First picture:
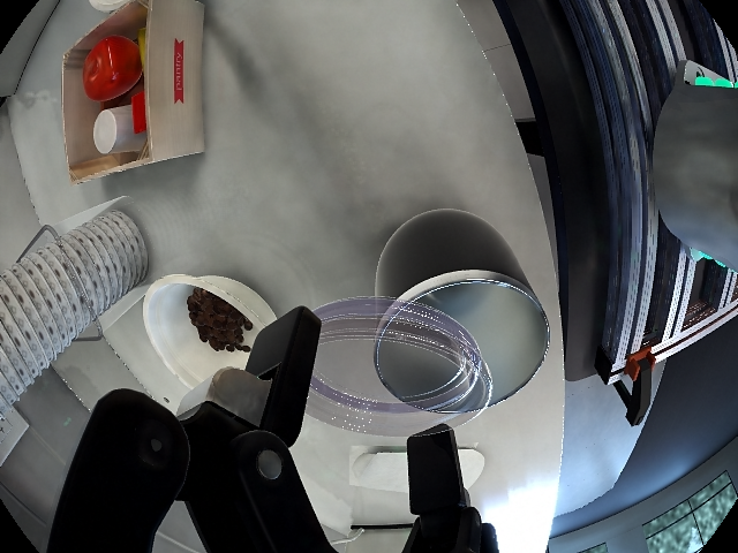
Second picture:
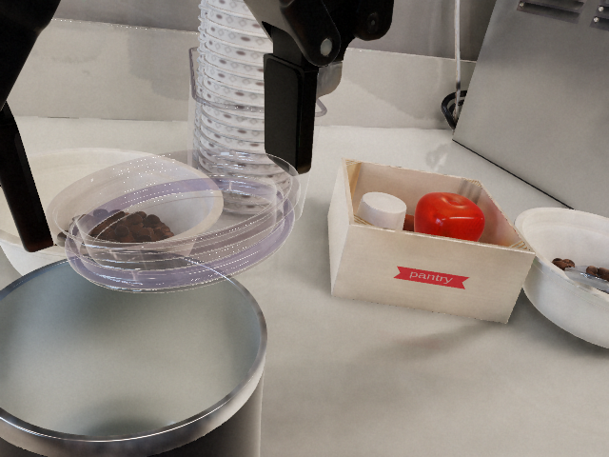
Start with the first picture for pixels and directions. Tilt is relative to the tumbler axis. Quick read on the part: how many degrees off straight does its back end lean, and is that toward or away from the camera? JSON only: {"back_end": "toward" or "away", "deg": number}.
{"back_end": "away", "deg": 12.9}

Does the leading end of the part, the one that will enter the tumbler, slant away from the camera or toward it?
toward

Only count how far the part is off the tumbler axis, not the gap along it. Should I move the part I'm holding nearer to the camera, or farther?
I should move it farther.

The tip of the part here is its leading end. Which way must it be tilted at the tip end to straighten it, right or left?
left

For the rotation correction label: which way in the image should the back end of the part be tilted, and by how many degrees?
Right, 3.3°

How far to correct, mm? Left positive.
-32.7 mm
